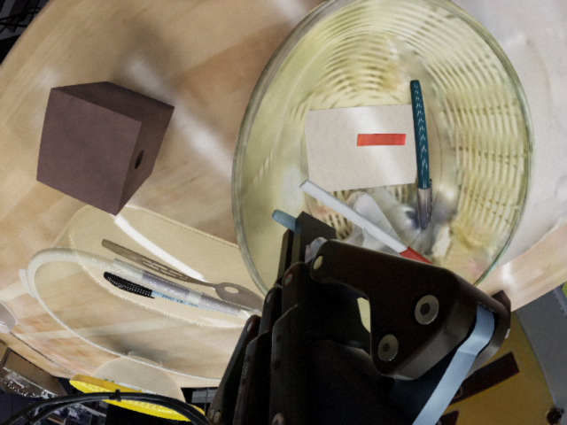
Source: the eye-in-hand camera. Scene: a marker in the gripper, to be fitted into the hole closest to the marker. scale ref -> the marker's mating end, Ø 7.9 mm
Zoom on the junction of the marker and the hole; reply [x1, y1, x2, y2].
[100, 90, 320, 310]
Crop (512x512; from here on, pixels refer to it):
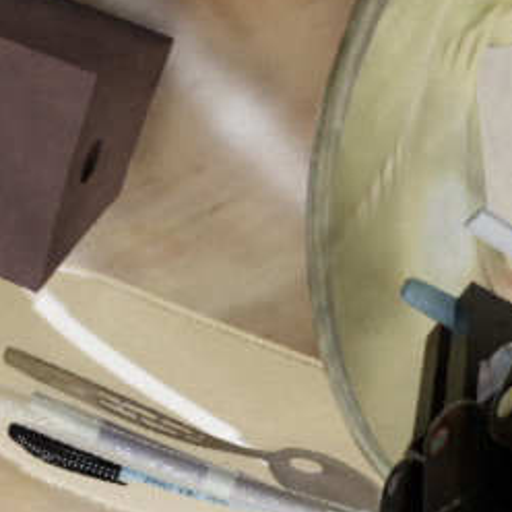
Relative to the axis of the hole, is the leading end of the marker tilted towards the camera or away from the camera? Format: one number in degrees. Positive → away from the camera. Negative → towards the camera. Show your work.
Leading end at [403, 286]
10 mm back along its center line: [442, 307]
If it were straight, that would be at [443, 302]
The difference has a component of 1.7 px towards the camera
At about 1.55 px/mm, that's 1.7 / 1.55 = 1.1 mm
Its rear end leans asin(1.1 / 10) = 6° that way, so its leading end points away from the camera
=> 6
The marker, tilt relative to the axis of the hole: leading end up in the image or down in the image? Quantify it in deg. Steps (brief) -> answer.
Leading end at [403, 286]
10 mm back along its center line: [442, 307]
If it were straight, that would be at [443, 302]
The difference has a component of 5.3 px down in the image
At about 4.5 px/mm, that's 5.3 / 4.5 = 1.2 mm
Its rear end leans asin(1.2 / 10) = 7° that way, so its leading end points up in the image
=> Up, 7°
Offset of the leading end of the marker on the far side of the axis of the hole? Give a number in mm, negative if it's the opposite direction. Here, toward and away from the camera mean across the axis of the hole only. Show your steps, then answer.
Leading end at [403, 286], hole at [91, 161]
Gap along the axis ≈ 72.8 mm
Pushed straight in, it lands at [88, 160]
Its miss has a component of 3.2 px towards the camera
Scale that way ≈ 1.06 px/mm
Offset = 3.2 / 1.06 = 3.0 mm
=> -3.0
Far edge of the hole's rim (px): [96, 163]
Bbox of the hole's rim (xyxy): [81, 138, 101, 184]
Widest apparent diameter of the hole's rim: 49 px
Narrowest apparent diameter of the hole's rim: 11 px
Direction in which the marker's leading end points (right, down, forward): [-0.86, -0.47, -0.20]
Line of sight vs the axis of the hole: 77°
